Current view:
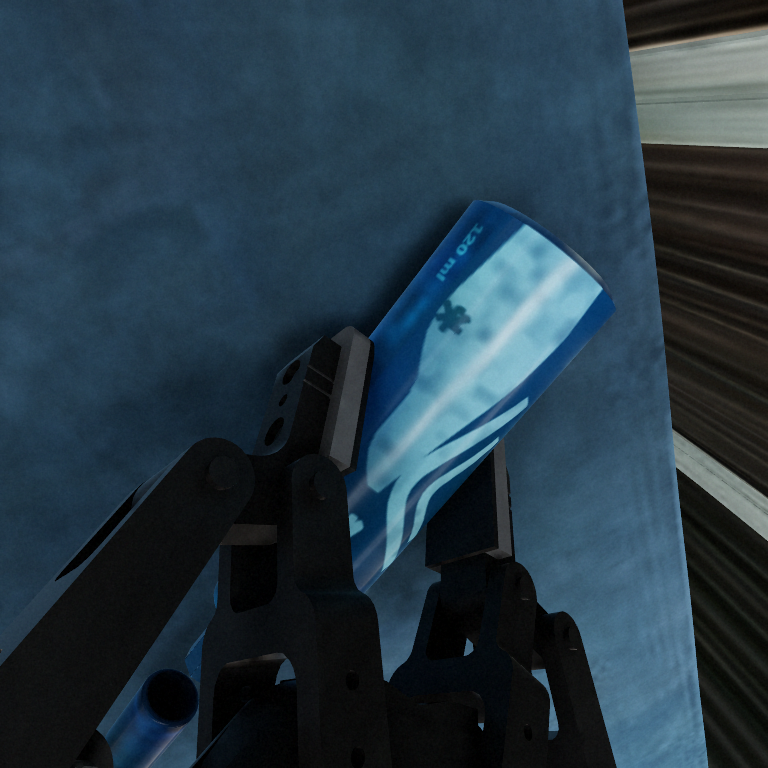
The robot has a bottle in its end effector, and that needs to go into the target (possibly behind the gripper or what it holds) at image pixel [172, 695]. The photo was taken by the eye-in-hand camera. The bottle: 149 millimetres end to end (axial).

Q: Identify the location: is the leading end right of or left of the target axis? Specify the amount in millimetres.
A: 2.2 mm right

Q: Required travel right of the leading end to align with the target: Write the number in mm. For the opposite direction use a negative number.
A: -2.2

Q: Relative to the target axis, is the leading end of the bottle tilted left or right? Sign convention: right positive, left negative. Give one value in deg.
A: -1

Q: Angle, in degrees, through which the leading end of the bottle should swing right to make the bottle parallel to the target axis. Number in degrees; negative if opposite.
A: 1

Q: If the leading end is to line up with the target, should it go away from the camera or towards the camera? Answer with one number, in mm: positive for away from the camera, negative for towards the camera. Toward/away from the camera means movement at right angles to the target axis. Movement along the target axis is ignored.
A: -1.8

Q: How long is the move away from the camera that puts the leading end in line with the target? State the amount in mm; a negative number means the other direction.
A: -1.8

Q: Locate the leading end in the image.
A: [206, 664]

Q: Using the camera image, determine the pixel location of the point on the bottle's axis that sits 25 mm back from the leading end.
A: [253, 606]

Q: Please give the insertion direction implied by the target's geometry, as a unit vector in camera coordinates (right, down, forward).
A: [-0.60, 0.77, 0.21]

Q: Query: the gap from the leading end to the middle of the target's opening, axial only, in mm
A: 14.0

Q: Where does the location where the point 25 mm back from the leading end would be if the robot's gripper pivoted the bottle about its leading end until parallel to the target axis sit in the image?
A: [252, 605]

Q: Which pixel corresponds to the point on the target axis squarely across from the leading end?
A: [197, 663]

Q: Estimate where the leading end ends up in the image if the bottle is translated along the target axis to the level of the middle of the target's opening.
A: [181, 695]
